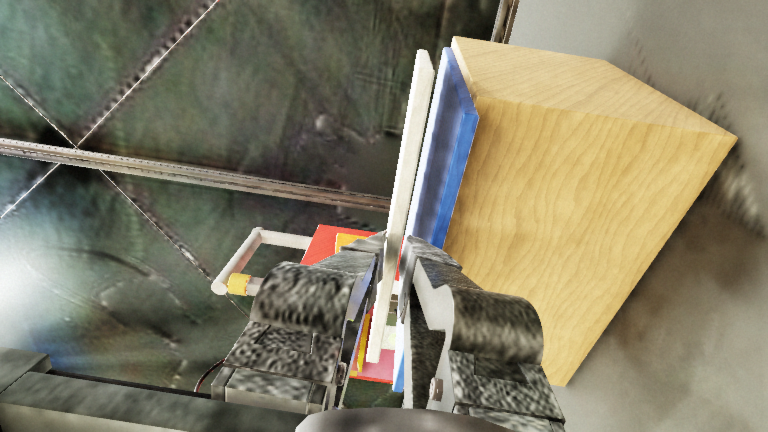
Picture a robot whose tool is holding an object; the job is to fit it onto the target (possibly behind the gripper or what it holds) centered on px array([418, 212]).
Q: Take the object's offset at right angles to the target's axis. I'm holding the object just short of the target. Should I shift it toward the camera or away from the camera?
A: I should shift it away from the camera.
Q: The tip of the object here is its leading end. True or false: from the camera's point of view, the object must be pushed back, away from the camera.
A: True
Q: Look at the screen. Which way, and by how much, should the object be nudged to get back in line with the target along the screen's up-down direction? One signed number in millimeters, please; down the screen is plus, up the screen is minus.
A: +7 mm
